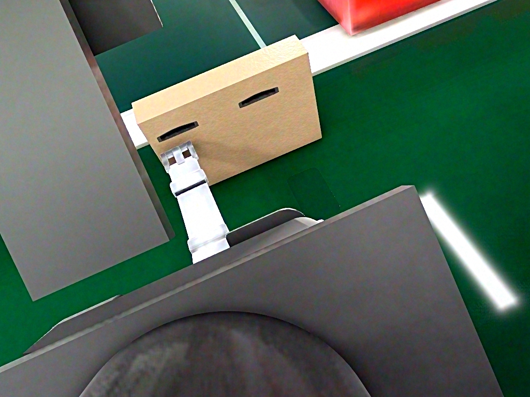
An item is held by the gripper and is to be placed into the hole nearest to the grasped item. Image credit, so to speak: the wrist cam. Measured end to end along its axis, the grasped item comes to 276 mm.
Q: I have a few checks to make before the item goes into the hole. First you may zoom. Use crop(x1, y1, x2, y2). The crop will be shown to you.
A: crop(90, 110, 230, 250)
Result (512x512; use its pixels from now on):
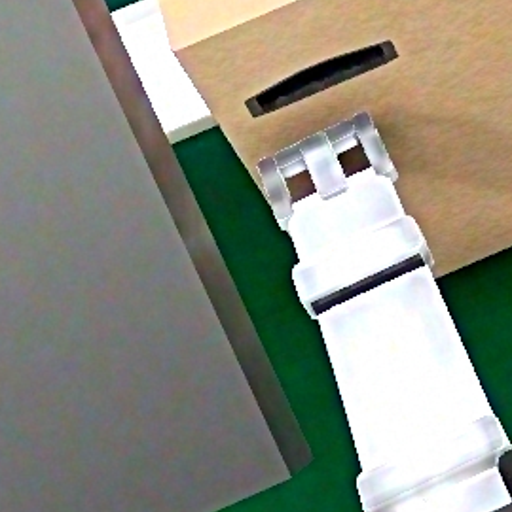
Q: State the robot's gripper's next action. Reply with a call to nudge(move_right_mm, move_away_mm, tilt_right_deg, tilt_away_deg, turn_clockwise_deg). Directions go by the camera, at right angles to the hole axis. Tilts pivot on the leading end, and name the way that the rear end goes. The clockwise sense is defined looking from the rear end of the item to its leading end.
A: nudge(4.2, -9.1, -1, 6, 0)
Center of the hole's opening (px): [320, 76]
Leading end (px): [313, 137]
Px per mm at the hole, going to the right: 6.1
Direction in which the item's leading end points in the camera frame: [-0.33, -0.64, 0.69]
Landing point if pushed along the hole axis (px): [309, 124]
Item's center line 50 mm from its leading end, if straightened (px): [382, 353]
